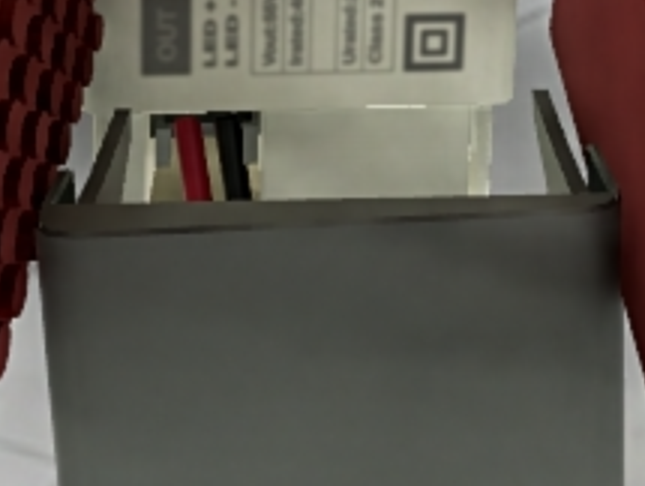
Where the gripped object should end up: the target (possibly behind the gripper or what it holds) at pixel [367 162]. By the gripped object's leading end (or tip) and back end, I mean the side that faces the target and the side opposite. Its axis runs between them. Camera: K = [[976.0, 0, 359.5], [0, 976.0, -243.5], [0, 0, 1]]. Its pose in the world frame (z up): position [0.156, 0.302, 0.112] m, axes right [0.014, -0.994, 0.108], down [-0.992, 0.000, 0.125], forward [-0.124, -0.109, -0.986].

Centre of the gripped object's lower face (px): (337, 221)
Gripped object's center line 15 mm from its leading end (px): (336, 353)
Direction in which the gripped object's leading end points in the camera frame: [-0.02, -0.13, 0.99]
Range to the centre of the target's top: 10.0 cm
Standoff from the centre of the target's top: 10.1 mm
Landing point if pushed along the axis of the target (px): (328, 158)
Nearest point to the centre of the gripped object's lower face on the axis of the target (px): (381, 225)
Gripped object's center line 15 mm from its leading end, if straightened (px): (356, 351)
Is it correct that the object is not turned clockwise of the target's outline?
Yes
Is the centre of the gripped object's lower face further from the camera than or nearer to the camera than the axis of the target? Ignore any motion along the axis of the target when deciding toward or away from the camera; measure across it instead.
Nearer
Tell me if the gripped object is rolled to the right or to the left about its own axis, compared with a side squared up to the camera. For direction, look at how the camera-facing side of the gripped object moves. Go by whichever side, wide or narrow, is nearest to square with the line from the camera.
Left
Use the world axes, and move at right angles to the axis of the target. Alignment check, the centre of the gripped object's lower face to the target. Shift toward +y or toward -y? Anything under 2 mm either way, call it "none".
-y
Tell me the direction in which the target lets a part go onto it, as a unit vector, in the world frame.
[0.00, 0.00, -1.00]
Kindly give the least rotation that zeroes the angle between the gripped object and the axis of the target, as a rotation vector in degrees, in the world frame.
[5, 0, 0]
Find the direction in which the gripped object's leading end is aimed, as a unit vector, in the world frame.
[0.00, -0.09, -1.00]
